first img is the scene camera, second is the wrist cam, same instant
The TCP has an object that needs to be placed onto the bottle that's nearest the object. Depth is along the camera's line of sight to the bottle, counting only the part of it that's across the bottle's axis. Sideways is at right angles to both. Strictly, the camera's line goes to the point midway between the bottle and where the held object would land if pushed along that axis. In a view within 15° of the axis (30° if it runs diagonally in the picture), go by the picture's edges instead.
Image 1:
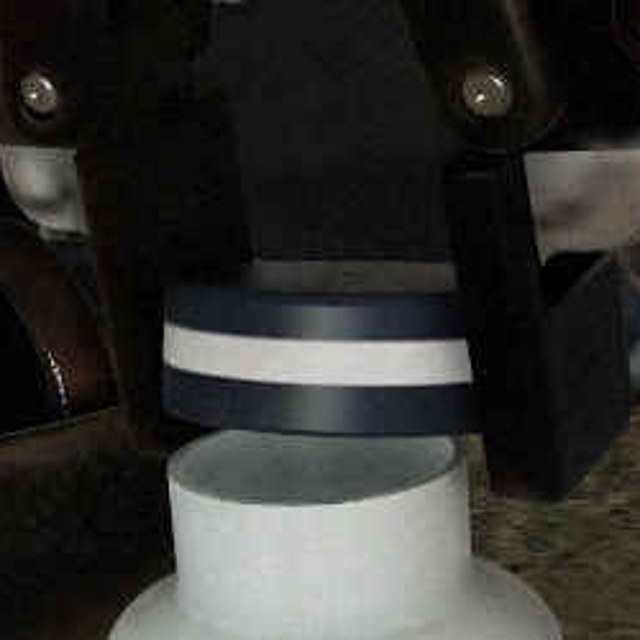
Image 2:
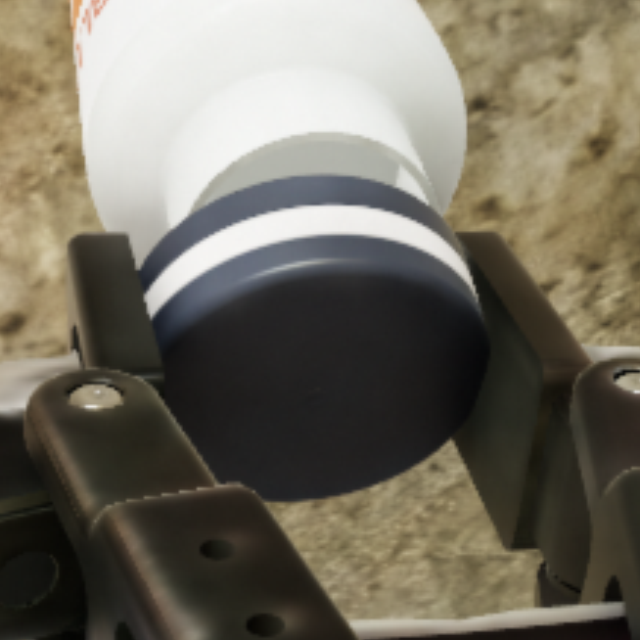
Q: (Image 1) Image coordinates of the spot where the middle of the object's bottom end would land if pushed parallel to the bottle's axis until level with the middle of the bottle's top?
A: (349, 445)
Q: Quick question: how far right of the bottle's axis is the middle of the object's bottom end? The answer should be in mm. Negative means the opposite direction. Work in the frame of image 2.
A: -3.2
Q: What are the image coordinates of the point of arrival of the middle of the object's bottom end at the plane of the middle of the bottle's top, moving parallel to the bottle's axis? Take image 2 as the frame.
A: (292, 282)
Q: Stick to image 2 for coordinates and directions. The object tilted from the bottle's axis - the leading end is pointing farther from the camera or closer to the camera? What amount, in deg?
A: Closer, 9 degrees
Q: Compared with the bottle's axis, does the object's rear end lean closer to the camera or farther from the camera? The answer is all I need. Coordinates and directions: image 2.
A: Farther
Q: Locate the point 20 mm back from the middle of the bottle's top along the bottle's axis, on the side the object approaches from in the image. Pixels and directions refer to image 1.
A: (301, 276)
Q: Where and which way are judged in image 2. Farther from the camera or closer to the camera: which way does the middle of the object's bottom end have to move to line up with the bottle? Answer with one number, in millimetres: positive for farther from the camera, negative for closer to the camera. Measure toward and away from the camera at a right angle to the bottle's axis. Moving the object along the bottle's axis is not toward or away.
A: -3.5
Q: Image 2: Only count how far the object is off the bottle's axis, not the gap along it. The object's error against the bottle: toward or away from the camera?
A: Away
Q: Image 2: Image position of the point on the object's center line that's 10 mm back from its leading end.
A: (310, 367)
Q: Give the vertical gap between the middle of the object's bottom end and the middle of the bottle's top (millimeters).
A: 4.2 mm
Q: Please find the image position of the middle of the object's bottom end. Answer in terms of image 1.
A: (347, 408)
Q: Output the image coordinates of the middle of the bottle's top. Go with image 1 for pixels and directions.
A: (314, 456)
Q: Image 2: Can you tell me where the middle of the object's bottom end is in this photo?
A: (298, 303)
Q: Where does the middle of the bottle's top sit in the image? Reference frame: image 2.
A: (311, 251)
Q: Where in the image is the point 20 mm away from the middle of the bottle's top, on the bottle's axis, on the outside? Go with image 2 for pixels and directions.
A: (344, 356)
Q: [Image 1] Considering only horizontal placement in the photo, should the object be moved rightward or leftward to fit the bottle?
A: It should be moved leftward.
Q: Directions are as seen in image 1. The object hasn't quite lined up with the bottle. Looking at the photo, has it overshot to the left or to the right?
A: It has overshot to the right.
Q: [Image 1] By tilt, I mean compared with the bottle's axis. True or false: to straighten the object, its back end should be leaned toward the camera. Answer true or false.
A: true
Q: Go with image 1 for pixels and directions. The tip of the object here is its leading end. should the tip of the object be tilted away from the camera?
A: yes
